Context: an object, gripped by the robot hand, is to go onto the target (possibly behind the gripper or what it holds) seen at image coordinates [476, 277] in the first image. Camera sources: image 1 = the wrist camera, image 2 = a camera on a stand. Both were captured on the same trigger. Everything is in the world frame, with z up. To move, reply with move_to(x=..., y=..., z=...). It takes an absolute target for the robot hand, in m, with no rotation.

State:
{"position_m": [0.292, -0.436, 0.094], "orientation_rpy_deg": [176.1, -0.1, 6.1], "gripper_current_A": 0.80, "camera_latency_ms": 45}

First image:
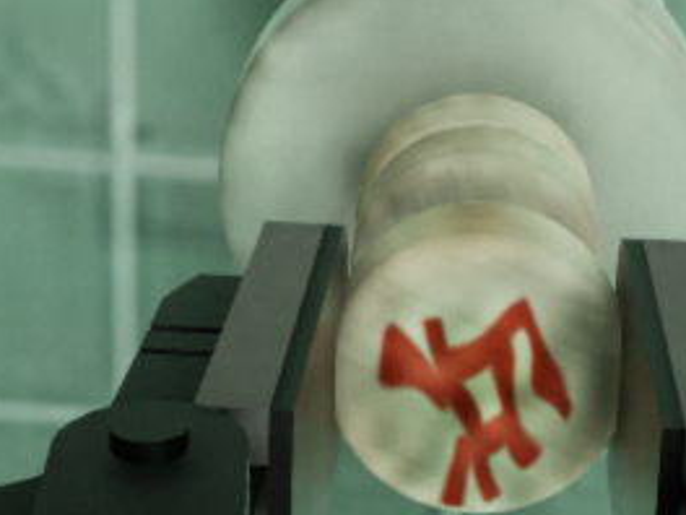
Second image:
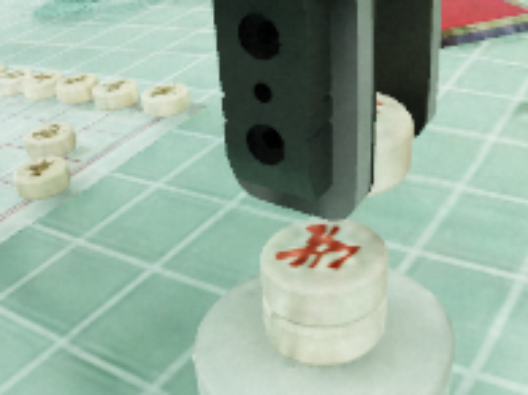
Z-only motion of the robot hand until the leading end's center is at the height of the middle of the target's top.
move_to(x=0.292, y=-0.436, z=0.075)
